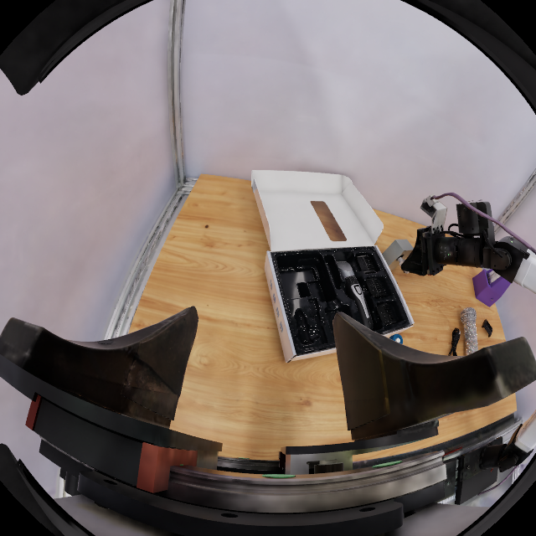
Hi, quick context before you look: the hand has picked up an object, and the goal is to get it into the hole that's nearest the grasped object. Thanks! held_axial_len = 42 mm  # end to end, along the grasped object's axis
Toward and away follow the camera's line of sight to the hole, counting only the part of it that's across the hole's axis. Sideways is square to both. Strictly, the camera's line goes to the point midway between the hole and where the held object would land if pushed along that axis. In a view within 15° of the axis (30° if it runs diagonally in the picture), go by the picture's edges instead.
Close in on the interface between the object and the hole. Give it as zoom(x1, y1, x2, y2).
zoom(340, 200, 440, 300)
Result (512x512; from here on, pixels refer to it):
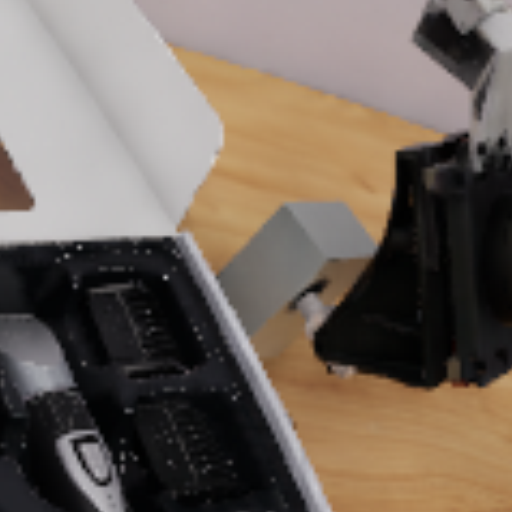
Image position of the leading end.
[304, 299]
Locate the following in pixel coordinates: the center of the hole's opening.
[308, 295]
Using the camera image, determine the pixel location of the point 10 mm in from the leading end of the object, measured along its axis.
[317, 315]
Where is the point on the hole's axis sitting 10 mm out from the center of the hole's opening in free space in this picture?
[319, 311]
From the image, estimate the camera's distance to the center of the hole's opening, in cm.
60.8 cm
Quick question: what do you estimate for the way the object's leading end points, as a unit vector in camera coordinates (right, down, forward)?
[-0.41, -0.76, 0.50]
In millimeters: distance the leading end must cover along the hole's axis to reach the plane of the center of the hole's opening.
1 mm
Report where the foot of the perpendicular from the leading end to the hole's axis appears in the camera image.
[309, 296]
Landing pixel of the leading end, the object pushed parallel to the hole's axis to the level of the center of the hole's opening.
[304, 298]
